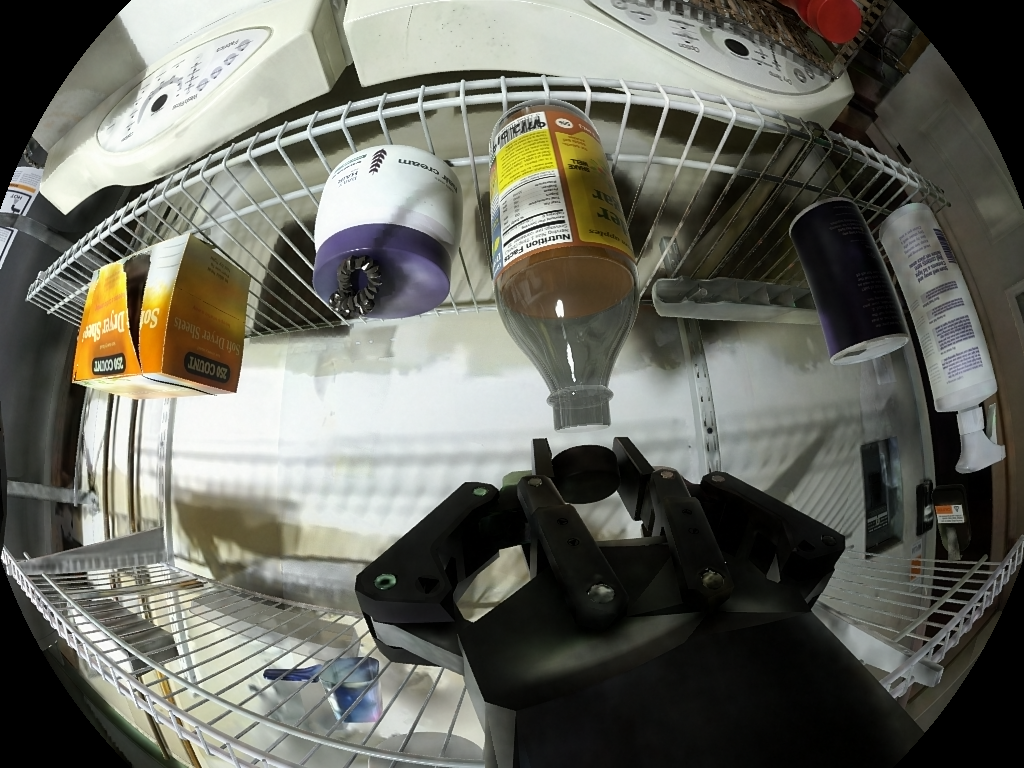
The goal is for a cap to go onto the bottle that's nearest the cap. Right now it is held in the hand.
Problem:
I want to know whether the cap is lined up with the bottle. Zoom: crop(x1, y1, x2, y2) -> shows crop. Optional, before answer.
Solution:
crop(540, 410, 640, 510)
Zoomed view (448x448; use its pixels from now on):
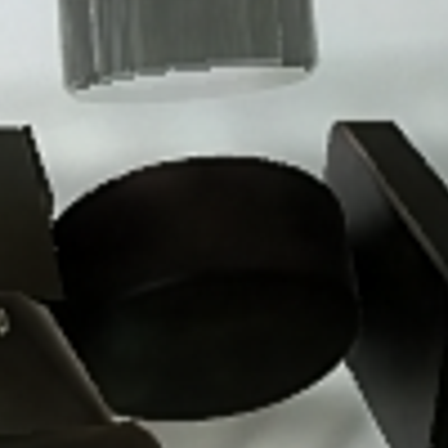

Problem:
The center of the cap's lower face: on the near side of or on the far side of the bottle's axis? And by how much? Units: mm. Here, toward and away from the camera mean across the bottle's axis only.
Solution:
Hard to tell from this view: probably between 2.0 mm to the near side and 12.0 mm to the far side. I'd look again from closer, or from another side.

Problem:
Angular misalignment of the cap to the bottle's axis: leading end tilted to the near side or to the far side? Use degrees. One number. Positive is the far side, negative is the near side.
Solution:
30

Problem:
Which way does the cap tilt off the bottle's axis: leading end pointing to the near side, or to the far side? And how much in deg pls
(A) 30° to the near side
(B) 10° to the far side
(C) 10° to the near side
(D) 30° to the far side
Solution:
D

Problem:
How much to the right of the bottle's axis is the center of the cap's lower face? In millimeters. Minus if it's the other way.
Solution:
-0.8

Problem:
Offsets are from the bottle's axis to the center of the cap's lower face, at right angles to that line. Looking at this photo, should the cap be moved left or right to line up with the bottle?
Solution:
It should be moved right.
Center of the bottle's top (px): (190, 88)
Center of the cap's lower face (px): (192, 243)
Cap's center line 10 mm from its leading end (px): (205, 331)
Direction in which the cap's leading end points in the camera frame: [-0.01, -0.70, 0.71]
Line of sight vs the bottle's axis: 83°

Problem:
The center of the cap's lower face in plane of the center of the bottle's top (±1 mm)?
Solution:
No
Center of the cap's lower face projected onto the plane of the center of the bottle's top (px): (182, 97)
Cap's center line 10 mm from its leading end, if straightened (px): (198, 344)
